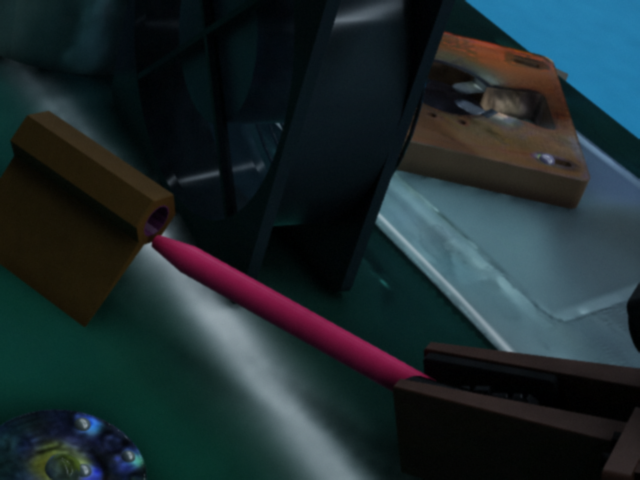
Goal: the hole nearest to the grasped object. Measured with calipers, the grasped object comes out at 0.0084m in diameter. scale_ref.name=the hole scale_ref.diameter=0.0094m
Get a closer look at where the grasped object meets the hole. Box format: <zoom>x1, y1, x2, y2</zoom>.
<zoom>100, 170, 260, 330</zoom>
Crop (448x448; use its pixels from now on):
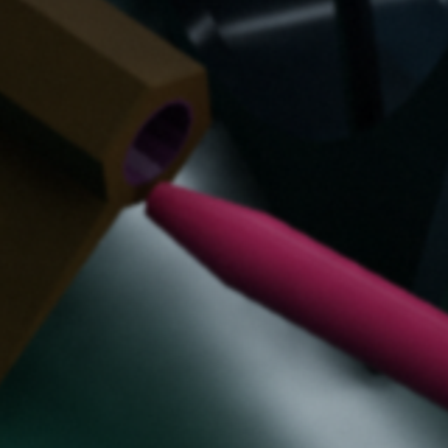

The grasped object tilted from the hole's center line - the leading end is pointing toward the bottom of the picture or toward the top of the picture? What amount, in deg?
Down, 5°

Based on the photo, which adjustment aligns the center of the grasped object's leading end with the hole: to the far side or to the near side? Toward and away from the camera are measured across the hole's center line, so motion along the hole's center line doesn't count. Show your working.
Leading end at (156, 199), hole at (158, 142)
Gap along the axis ≈ 1.7 mm
Pushed straight in, it lands at (143, 190)
Its miss has a component of 15.3 px to the far side
Scale that way ≈ 4.59 px/mm
Offset = 15.3 / 4.59 = 3.3 mm
So: Near side

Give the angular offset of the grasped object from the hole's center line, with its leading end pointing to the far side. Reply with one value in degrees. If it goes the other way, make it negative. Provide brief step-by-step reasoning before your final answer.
Leading end at (156, 199)
30 mm back along its center line: (401, 337)
If it were straight, that would be at (382, 356)
The difference has a component of 6.4 px to the far side
At about 3.86 px/mm, that's 6.4 / 3.86 = 1.7 mm
Its rear end leans asin(1.7 / 30) = 3° that way, so its leading end points to the near side
So: -3

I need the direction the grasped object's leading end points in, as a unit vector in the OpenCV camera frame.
[-0.84, -0.45, 0.29]
